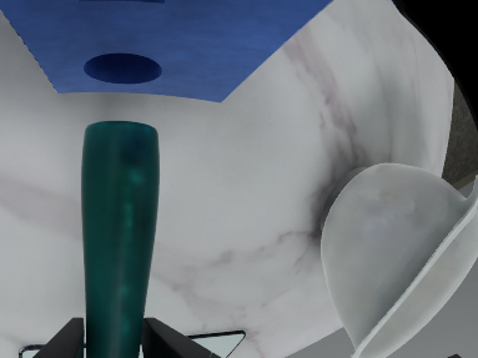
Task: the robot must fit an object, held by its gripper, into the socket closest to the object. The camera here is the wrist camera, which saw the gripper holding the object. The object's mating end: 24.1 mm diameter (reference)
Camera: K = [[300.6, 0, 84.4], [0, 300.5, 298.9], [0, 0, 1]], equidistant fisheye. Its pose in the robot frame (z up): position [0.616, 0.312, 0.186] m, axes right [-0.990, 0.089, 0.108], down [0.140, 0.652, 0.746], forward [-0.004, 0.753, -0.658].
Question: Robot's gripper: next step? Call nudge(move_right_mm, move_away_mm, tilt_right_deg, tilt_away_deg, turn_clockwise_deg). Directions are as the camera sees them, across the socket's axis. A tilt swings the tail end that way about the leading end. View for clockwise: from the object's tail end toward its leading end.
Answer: nudge(0.3, 12.2, -1, -4, 0)

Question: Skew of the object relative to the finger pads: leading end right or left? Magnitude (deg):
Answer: 0°

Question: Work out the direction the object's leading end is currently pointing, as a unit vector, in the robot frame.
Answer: [-0.13, -0.89, -0.44]

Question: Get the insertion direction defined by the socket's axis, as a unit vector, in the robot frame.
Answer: [-0.16, -0.85, -0.50]

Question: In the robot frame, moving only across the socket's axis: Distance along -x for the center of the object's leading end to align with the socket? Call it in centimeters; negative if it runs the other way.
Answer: +0.2

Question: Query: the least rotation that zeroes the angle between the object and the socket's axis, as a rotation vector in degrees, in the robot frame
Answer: [3, 0, -2]
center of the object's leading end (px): x=121, y=126
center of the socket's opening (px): x=122, y=70
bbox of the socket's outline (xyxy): [83, 53, 161, 84]
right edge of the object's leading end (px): x=157, y=128
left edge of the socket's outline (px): x=83, y=69
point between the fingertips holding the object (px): x=107, y=330
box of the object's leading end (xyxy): [85, 119, 157, 132]
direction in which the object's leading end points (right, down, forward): [0.00, -0.93, -0.37]
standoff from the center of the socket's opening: 2.5 cm
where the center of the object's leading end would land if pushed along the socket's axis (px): x=122, y=55
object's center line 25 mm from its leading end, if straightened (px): x=118, y=206
